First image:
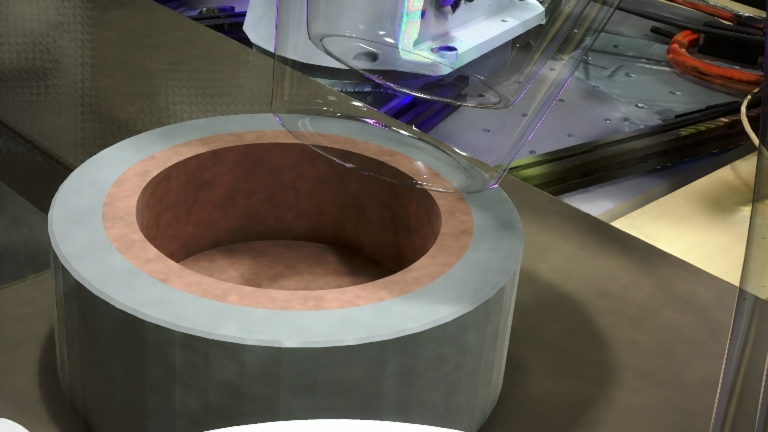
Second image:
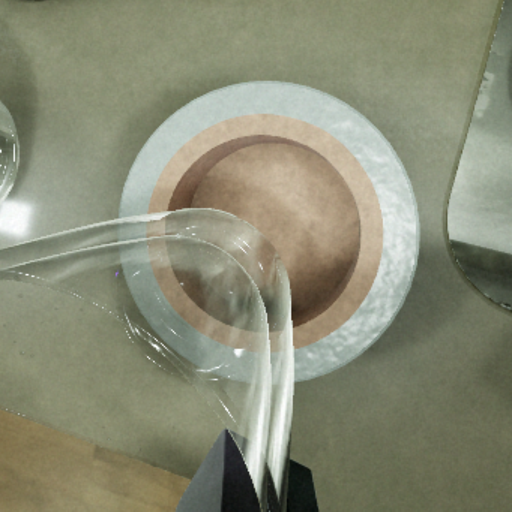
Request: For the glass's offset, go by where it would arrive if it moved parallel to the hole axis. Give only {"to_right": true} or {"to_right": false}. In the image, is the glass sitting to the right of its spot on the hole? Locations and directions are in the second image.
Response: {"to_right": false}
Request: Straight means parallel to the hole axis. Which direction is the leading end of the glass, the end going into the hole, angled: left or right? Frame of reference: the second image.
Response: right
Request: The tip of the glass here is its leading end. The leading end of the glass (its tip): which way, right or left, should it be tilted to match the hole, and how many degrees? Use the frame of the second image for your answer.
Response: Left, 7°
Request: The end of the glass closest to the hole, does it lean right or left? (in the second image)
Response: It leans right.
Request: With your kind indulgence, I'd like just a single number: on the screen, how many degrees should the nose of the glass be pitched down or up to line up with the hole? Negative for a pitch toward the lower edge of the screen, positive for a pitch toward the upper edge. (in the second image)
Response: -16°
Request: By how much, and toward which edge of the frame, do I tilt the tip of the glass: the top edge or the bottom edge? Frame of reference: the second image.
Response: 16° toward the bottom edge
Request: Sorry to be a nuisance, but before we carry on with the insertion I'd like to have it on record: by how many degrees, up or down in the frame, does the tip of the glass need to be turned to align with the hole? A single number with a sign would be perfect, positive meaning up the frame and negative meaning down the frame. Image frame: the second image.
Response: -16°
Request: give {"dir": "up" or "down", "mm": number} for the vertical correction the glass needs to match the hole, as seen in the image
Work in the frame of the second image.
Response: {"dir": "up", "mm": 13.6}
